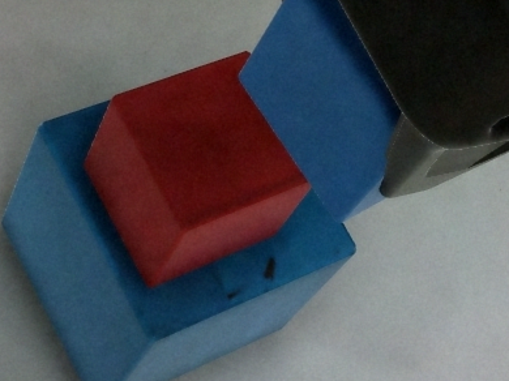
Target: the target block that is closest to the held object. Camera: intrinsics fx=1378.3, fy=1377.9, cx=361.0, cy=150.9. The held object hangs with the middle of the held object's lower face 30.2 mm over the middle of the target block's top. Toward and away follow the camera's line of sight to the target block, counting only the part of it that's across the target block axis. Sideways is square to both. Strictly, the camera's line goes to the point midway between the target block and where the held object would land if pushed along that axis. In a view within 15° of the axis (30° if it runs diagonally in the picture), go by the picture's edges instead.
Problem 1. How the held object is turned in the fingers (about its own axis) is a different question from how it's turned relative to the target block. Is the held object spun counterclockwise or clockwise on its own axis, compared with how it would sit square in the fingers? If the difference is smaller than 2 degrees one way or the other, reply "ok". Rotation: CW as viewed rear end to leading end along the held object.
Counterclockwise
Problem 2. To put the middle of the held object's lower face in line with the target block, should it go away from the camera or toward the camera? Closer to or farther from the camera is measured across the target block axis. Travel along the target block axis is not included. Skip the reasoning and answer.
Away
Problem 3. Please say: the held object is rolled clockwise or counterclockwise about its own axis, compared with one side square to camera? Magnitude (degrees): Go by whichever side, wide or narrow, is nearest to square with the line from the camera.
Clockwise, 20 degrees
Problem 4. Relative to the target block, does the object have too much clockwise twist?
No.
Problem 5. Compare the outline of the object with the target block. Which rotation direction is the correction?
Clockwise
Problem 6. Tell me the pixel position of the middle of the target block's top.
(218, 135)
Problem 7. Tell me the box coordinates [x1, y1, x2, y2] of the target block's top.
[109, 47, 323, 231]
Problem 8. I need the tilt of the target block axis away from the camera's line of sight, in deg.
32 degrees
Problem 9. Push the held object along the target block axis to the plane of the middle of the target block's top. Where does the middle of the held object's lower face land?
(294, 192)
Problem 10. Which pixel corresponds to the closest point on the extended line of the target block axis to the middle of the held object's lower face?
(269, 53)
